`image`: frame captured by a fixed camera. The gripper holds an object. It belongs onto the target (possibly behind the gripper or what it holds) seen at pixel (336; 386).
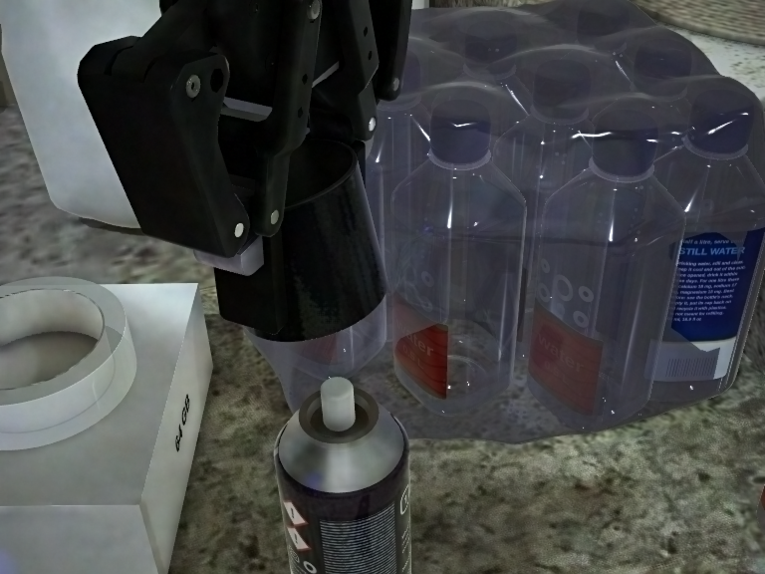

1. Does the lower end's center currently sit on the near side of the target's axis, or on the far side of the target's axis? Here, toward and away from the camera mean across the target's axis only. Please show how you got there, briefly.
Lower end at (313, 296), target at (336, 386)
Gap along the axis ≈ 37.1 mm
Pushed straight on, it lands at (320, 376)
Its miss has a component of 11.4 px to the far side
Scale that way ≈ 1.88 px/mm
Offset = 11.4 / 1.88 = 6.1 mm
Final answer: Far side
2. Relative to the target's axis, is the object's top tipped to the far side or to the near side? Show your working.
If it were straight, the object would be seen about 52° from end-on
It's seen about 59° from end-on
Its top leans 59 - 52 = 7° to the far side, so its lower end points to the near side
Final answer: Far side
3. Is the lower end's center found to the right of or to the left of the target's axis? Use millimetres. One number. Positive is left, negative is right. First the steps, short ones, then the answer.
Lower end at (313, 296), target at (336, 386)
Gap along the axis ≈ 37.1 mm
Pushed straight on, it lands at (320, 376)
Its miss has a component of 15.2 px left
Scale that way ≈ 2.75 px/mm
Offset = 15.2 / 2.75 = 5.5 mm
Final answer: 5.5
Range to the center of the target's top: 34.4 cm
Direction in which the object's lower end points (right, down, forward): [0.20, 0.83, 0.52]
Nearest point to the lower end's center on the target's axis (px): (330, 306)
